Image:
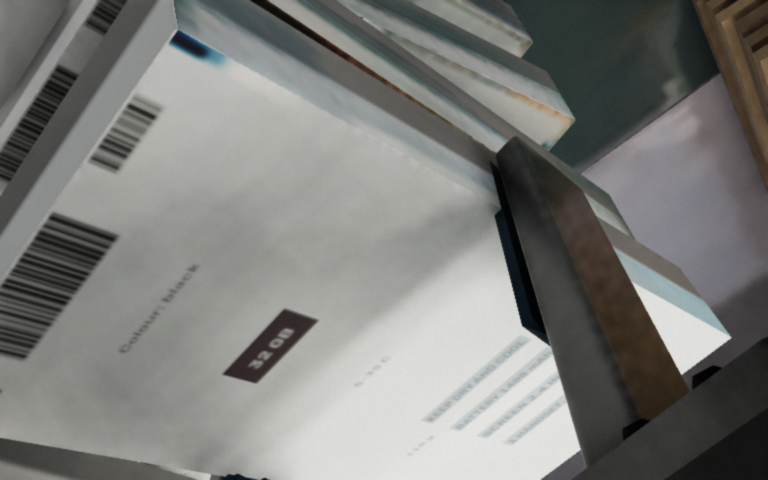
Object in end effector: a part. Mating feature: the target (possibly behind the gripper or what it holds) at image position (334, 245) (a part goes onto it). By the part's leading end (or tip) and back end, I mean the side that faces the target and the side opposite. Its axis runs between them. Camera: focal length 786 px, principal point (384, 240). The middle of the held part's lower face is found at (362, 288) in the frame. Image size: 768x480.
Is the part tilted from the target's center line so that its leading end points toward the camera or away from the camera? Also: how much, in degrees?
1 degree toward
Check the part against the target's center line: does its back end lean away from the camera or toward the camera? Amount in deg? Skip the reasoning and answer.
1 degree away
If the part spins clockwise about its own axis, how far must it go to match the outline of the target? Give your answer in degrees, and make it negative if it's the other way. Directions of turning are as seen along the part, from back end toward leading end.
0
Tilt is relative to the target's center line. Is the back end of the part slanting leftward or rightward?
It slants rightward.
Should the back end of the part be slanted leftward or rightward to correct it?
It should be slanted leftward.
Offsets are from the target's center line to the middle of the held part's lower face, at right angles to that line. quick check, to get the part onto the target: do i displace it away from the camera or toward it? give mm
away from the camera, 5 mm
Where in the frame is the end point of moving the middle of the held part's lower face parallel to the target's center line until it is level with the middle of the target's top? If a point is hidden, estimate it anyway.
(348, 227)
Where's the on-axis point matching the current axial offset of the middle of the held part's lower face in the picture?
(347, 305)
